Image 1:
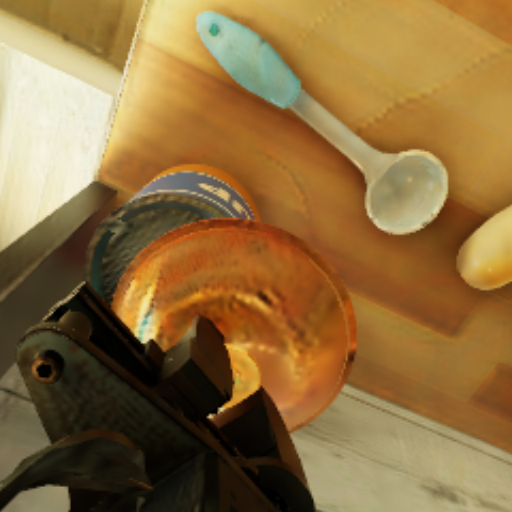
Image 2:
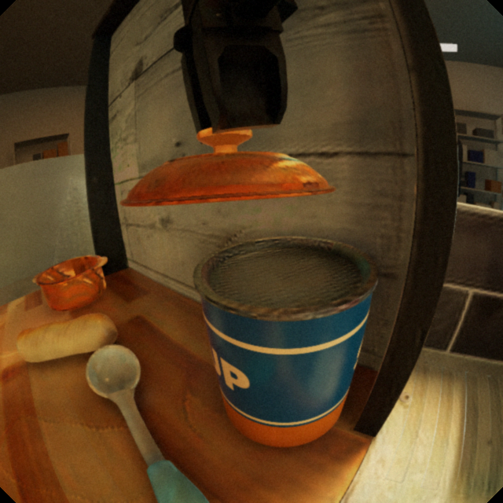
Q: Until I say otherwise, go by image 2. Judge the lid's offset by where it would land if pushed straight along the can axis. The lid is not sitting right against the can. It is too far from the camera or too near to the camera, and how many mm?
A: Too far from the camera, by 15.8 mm.

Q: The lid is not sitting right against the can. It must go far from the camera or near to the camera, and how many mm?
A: Near to the camera, by 15.8 mm.

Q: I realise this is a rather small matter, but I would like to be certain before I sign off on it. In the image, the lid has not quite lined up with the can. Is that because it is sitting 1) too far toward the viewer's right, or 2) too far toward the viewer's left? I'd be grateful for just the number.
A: 2
